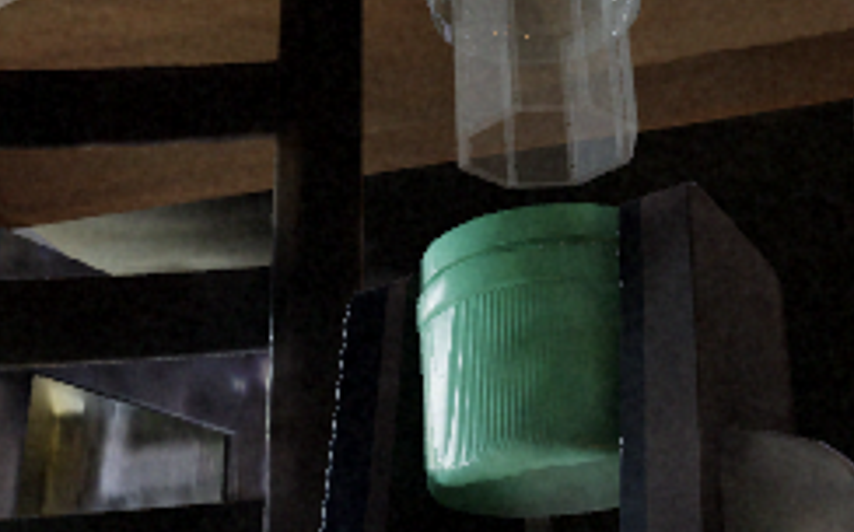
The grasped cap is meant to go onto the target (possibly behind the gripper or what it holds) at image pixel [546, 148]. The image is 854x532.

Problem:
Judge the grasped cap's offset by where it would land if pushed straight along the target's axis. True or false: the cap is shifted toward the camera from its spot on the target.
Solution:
True

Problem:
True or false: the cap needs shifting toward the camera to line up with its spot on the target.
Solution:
False

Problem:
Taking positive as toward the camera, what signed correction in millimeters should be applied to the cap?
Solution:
-5 mm
